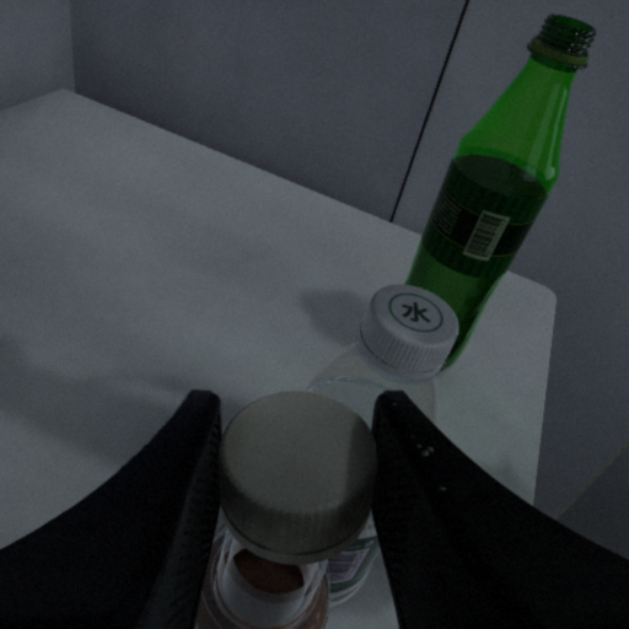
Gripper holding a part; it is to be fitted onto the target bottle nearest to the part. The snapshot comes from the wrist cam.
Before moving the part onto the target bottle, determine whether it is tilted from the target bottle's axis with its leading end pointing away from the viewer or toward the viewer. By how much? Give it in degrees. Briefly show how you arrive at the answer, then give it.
Leading end at (296, 493)
10 mm back along its center line: (297, 463)
If it were straight, that would be at (305, 467)
The difference has a component of 1.7 px away from the viewer
At about 4.22 px/mm, that's 1.7 / 4.22 = 0.4 mm
Its top leans asin(0.4 / 10) = 2° that way, so its leading end points toward the viewer
Answer: Toward, 2 degrees
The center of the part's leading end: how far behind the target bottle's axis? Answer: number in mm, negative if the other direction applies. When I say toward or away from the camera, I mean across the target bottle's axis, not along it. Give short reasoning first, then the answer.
Leading end at (296, 493), target bottle at (276, 547)
Gap along the axis ≈ 23.9 mm
Pushed straight on, it lands at (277, 547)
Its miss has a component of 1.1 px away from the viewer
Scale that way ≈ 4.02 px/mm
Offset = 1.1 / 4.02 = 0.3 mm
Answer: 0.3
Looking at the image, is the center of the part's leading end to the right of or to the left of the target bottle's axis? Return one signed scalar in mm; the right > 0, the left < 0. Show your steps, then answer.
Leading end at (296, 493), target bottle at (276, 547)
Gap along the axis ≈ 23.9 mm
Pushed straight on, it lands at (277, 547)
Its miss has a component of 0.2 px to the right
Scale that way ≈ 4.22 px/mm
Offset = 0.2 / 4.22 = 0.0 mm
Answer: 0.0
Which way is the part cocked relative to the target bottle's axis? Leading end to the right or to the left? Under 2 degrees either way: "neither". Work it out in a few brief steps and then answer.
Leading end at (296, 493)
10 mm back along its center line: (297, 463)
If it were straight, that would be at (305, 467)
The difference has a component of 8.8 px to the left
At about 5.01 px/mm, that's 8.8 / 5.01 = 1.8 mm
Its top leans asin(1.8 / 10) = 10° that way, so its leading end points to the right
Answer: Right
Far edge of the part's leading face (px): (316, 438)
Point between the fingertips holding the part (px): (297, 424)
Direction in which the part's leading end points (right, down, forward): [-0.05, 0.80, 0.60]
